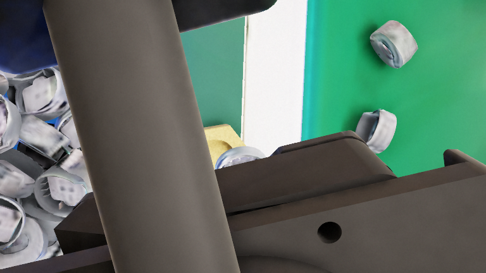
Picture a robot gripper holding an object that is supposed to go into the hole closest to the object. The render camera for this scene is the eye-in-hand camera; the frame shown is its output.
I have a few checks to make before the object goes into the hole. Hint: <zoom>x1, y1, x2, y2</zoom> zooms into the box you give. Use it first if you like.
<zoom>120, 70, 290, 240</zoom>
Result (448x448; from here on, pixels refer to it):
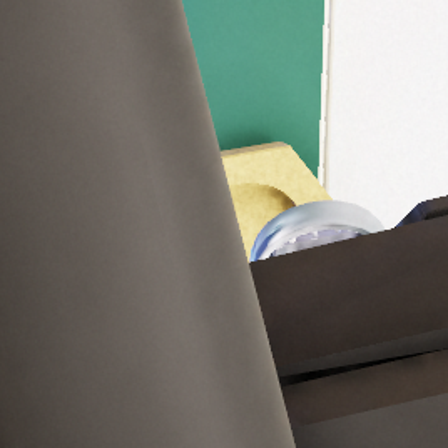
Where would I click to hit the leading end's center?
x=325, y=280
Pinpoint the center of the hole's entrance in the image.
x=247, y=256
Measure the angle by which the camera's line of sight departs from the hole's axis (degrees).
12
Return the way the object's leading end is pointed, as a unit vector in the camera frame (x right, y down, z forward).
[-0.06, -0.26, 0.96]
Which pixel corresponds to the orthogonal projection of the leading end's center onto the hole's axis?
x=290, y=322
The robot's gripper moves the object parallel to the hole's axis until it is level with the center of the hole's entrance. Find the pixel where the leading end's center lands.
x=273, y=224
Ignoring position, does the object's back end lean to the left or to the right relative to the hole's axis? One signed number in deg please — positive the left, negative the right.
7
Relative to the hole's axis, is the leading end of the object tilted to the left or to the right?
right
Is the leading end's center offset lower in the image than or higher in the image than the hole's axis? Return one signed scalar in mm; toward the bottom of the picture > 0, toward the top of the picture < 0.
-7.0
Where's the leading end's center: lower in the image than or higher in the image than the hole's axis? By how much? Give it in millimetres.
7.0 mm higher
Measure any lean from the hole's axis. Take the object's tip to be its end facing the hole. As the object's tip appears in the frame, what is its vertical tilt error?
Tip tilted up
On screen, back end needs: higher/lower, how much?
Higher, 9°
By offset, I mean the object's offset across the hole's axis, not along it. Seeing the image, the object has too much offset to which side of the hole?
The right
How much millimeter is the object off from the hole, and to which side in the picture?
6.0 mm to the right
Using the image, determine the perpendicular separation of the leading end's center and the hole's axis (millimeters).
9.2
